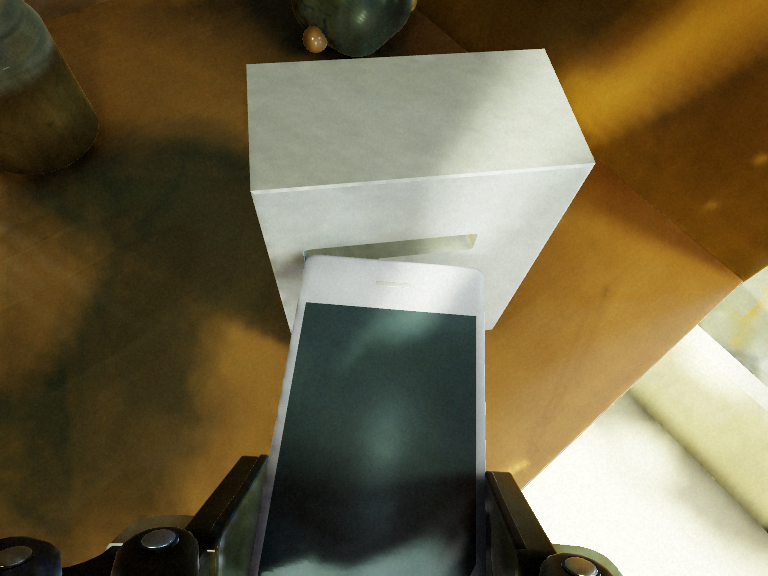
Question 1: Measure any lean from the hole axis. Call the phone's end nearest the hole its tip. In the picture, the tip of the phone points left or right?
right
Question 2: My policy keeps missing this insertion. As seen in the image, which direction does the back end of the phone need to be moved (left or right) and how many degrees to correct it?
Right, 13 degrees
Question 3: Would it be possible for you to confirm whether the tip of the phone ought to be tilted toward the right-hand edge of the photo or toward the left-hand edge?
It ought to be tilted toward the left-hand edge.
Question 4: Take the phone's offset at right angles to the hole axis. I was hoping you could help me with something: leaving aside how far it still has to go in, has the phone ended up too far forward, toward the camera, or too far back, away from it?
forward
